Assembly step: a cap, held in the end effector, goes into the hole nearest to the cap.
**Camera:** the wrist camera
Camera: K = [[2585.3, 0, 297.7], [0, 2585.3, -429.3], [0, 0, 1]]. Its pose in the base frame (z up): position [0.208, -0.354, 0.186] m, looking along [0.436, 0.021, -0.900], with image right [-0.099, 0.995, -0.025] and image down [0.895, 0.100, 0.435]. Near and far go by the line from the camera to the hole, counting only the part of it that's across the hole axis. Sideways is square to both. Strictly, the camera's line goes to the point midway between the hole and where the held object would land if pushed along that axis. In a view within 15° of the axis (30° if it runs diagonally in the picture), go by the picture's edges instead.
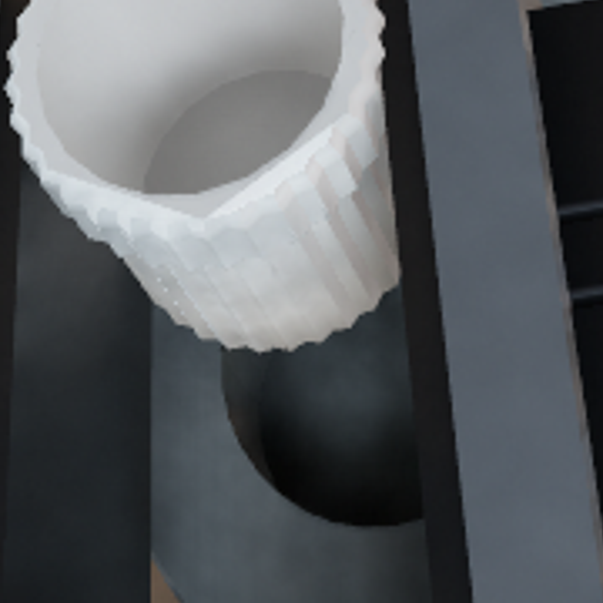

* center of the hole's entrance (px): [373, 363]
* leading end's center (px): [280, 206]
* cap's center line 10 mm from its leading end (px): [232, 120]
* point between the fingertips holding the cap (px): [255, 159]
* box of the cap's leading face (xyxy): [131, 62, 434, 361]
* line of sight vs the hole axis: 17°
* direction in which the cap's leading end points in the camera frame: [0.22, 0.60, 0.77]
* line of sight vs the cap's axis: 28°
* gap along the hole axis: 16 mm
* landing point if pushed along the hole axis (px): [332, 293]
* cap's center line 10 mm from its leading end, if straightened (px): [241, 141]
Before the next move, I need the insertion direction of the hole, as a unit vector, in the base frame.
[0.81, 0.25, -0.53]
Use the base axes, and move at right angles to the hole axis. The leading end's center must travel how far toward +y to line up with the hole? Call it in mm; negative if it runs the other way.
2
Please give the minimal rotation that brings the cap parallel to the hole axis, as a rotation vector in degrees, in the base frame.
[-3, 6, -2]
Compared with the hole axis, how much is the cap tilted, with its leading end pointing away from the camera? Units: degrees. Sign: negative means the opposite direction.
-7
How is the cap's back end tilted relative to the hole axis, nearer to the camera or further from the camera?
further
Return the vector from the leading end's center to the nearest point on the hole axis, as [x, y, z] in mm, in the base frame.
[1.5, 2.5, 3.5]
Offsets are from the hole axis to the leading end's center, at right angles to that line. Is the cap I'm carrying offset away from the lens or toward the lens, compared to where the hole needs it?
It's offset away from the lens.
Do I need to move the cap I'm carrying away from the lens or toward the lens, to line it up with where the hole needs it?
I need to move it toward the lens.
